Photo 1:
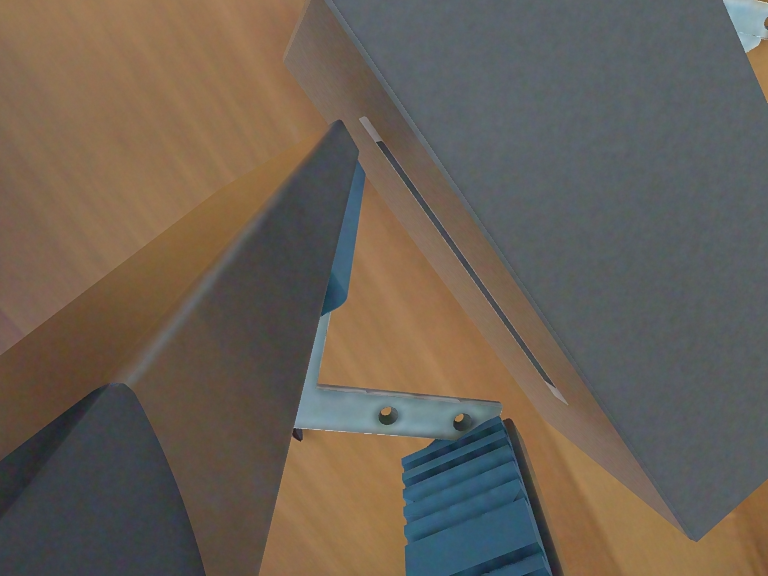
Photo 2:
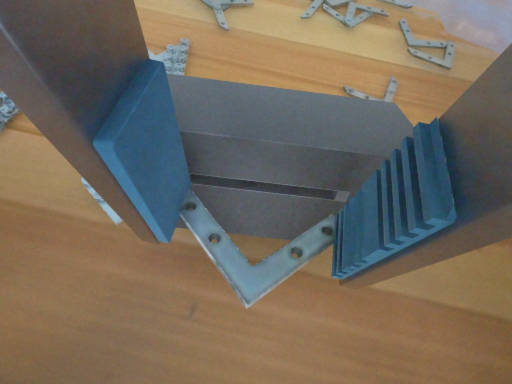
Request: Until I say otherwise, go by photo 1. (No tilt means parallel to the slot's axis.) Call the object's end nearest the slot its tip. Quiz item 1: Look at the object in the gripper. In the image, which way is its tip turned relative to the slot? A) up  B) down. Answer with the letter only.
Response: B
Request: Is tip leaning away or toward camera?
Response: toward
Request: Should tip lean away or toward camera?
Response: away
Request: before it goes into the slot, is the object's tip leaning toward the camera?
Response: yes
